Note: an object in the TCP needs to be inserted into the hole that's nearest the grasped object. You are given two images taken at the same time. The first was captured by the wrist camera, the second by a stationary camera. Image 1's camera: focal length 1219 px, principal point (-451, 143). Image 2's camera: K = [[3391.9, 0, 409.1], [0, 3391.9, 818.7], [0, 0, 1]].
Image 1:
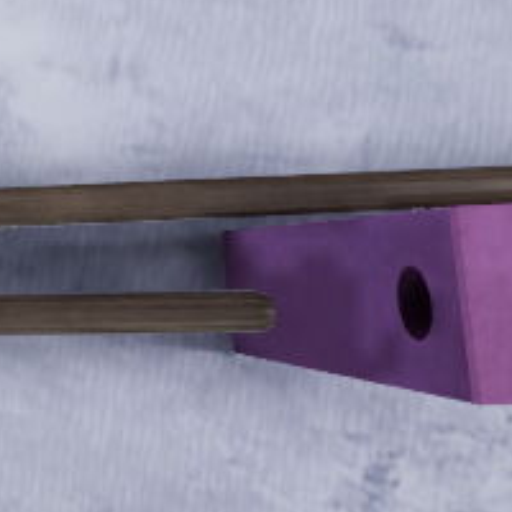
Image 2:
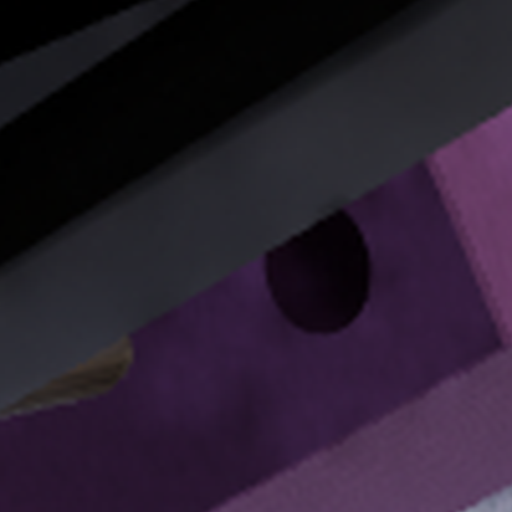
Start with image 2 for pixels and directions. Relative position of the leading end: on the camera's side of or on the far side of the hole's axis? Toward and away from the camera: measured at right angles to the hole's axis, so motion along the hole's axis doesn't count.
far side
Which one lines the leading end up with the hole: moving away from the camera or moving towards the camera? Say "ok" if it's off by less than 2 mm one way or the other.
towards
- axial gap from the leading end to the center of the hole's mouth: 11.1 mm
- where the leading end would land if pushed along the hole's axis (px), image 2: (243, 323)
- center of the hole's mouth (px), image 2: (316, 266)
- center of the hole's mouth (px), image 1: (414, 303)
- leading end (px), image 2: (112, 348)
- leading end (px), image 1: (271, 310)
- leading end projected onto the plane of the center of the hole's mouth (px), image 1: (387, 307)
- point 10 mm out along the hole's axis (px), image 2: (199, 287)
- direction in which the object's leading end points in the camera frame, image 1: [0.94, -0.06, -0.34]
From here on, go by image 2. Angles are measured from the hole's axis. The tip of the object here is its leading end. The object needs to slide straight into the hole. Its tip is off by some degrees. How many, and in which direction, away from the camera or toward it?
6 degrees, toward the camera.
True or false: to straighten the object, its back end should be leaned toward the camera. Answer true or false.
true
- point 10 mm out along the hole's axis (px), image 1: (303, 306)
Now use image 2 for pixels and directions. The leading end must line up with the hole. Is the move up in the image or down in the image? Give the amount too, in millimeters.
2.4 mm up
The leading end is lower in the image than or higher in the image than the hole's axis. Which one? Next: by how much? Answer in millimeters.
2.4 mm lower
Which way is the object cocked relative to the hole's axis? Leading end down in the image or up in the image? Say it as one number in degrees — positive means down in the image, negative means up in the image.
-1
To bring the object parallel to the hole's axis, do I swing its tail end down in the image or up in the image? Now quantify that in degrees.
1 degree up
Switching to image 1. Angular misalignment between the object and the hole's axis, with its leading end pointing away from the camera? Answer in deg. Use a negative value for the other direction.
-6
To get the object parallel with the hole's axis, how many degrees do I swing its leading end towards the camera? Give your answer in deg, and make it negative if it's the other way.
-6
